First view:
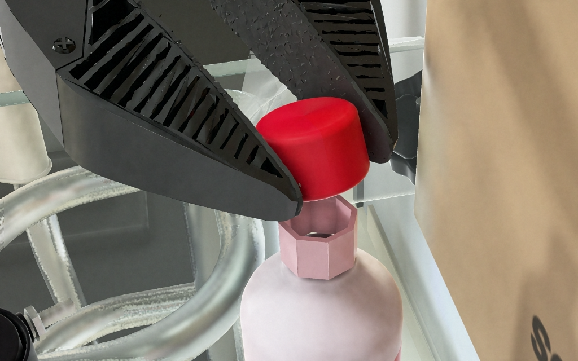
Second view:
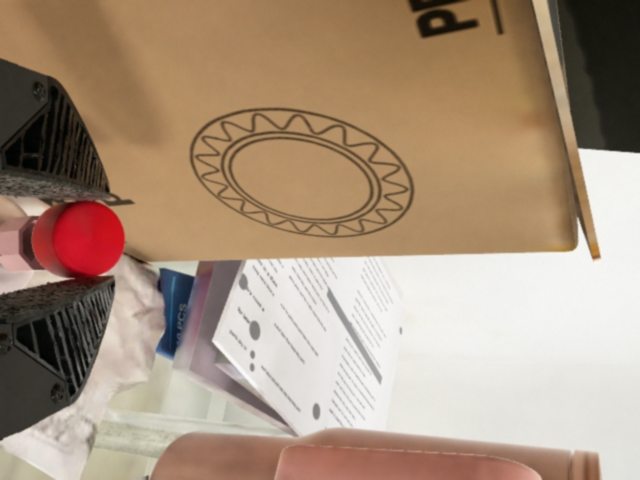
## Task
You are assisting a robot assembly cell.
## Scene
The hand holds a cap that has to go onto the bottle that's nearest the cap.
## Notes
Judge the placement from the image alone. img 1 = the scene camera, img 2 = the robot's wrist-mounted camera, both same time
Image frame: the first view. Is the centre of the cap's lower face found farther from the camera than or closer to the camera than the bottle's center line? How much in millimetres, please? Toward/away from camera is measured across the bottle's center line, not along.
0 mm

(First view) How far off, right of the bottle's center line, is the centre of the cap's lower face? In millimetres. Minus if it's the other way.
0

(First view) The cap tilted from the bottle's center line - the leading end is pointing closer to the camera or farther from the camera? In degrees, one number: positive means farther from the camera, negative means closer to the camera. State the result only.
-12

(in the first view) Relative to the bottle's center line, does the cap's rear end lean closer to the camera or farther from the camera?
Farther

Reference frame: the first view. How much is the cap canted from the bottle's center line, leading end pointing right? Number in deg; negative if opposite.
10

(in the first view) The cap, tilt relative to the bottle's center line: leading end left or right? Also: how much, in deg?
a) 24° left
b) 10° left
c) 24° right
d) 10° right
d
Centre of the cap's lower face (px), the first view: [318, 178]
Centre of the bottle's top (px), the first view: [318, 215]
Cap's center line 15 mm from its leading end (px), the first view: [304, 118]
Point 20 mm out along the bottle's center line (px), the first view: [316, 146]
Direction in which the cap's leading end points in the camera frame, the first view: [0.22, 0.88, 0.42]
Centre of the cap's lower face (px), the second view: [68, 240]
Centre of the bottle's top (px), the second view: [42, 242]
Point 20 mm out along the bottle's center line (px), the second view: [87, 239]
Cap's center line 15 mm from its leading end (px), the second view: [91, 238]
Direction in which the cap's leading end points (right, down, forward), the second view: [-0.75, 0.04, 0.66]
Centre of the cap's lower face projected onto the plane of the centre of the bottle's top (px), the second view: [43, 242]
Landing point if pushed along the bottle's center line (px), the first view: [319, 216]
